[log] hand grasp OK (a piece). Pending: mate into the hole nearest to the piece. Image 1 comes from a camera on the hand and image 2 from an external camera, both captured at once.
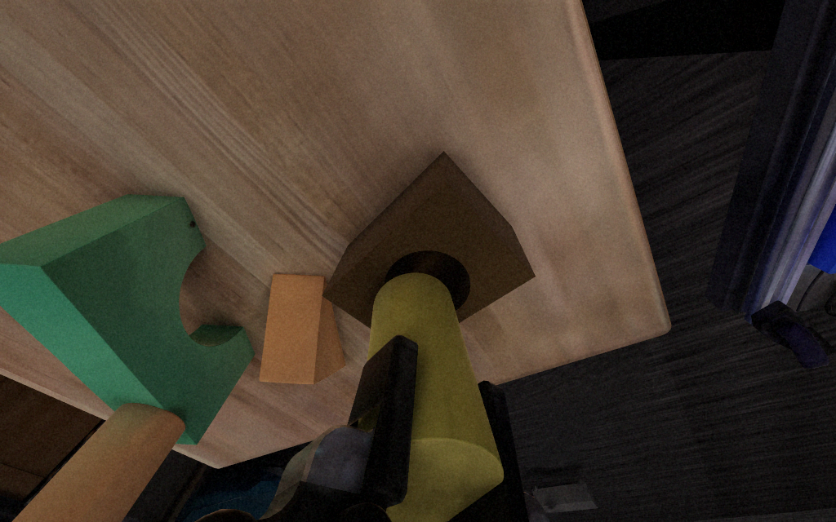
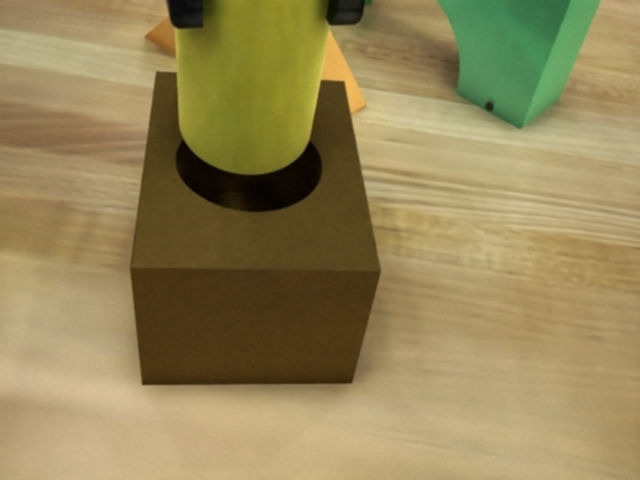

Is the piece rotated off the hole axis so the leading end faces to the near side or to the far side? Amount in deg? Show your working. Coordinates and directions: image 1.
If it were straight, the piece would be seen about 44° from end-on
It's seen about 35° from end-on
Its rear end leans 44 - 35 = 9° to the near side, so its leading end points to the far side
Answer: 9 deg to the far side

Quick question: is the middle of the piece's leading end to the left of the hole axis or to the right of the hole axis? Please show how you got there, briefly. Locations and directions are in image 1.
Leading end at x=412, y=307, hole at x=427, y=287
Gap along the axis ≈ 5.3 mm
Pushed straight in, it lands at x=413, y=299
Its miss has a component of 12.6 px left
Scale that way ≈ 2.04 px/mm
Offset = 12.6 / 2.04 = 6.2 mm
Answer: left

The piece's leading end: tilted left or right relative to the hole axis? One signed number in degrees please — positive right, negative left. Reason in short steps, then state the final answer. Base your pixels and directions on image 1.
Leading end at x=412, y=307
50 mm back along its center line: x=420, y=396
If it were straight, that would be at x=401, y=410
The difference has a component of 17.1 px right
At about 3.02 px/mm, that's 17.1 / 3.02 = 5.7 mm
Its rear end leans asin(5.7 / 50) = 7° that way, so its leading end points left
Answer: -7

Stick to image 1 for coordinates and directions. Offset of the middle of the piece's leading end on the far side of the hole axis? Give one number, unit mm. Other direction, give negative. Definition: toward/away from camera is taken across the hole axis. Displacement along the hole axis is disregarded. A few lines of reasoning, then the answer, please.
Image 1: leading end at x=412, y=307, hole at x=427, y=287
Image 2: leading end at x=246, y=122, hole at x=250, y=160
Let g be the gap along the axis, d the offset away from image 1's camera, and s the offset to the right in image 1
s ≈ -6.2 mm
In image 1 it looks 9.9 mm out along the axis: 0.64 g + 0.77 d + 0.03 s = 9.9
In image 2 it looks -1.7 mm across the axis (right is positive): -0.7 d - 0.71 s = -1.7
Solving: g = 5.3 mm, d = 8.7 mm
Answer: 8.7
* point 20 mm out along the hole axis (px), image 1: x=425, y=317
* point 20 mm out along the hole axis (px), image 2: x=253, y=101
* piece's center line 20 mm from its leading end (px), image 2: x=250, y=71
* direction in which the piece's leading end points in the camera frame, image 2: [-0.14, 0.55, 0.82]
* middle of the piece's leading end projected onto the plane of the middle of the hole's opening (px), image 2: x=245, y=137
